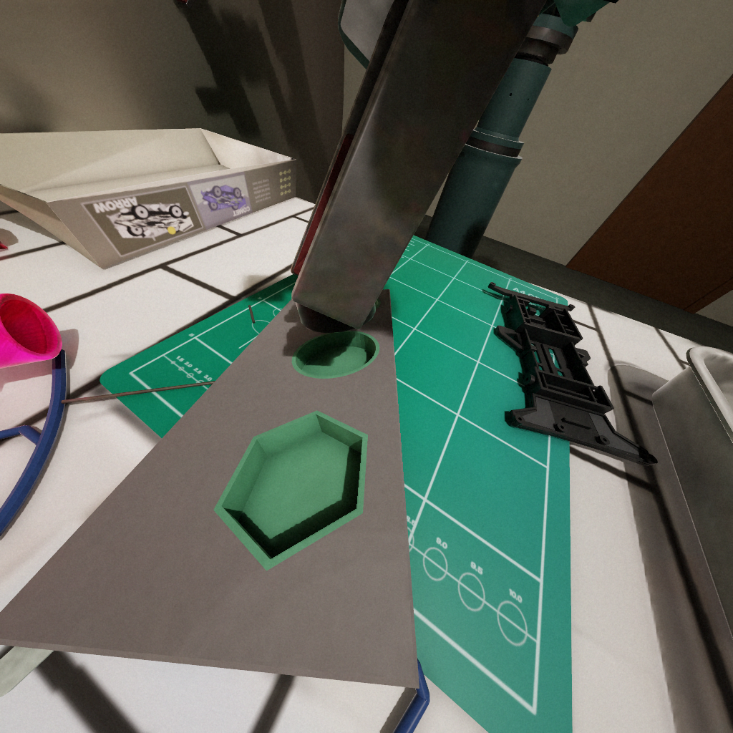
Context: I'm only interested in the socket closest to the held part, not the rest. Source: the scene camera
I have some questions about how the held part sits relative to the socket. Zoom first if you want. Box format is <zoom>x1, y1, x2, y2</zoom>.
<zoom>240, 240, 440, 440</zoom>
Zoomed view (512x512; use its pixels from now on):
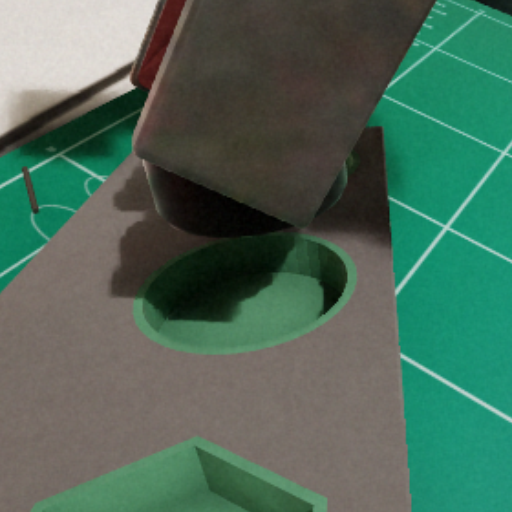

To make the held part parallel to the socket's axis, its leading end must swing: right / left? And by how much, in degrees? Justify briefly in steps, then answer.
Leading end at (253, 196)
10 mm back along its center line: (239, 118)
If it were straight, that would be at (238, 118)
The difference has a component of 0.4 px right
At about 8.41 px/mm, that's 0.4 / 8.41 = 0.0 mm
Its rear end leans asin(0.0 / 10) = 0° that way
=> 0°
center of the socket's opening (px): (245, 283)
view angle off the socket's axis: 60°
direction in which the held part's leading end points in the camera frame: [0.10, 0.82, 0.57]
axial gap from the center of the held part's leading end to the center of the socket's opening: 12.4 mm
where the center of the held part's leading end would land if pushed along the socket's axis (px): (268, 278)
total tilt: 1°
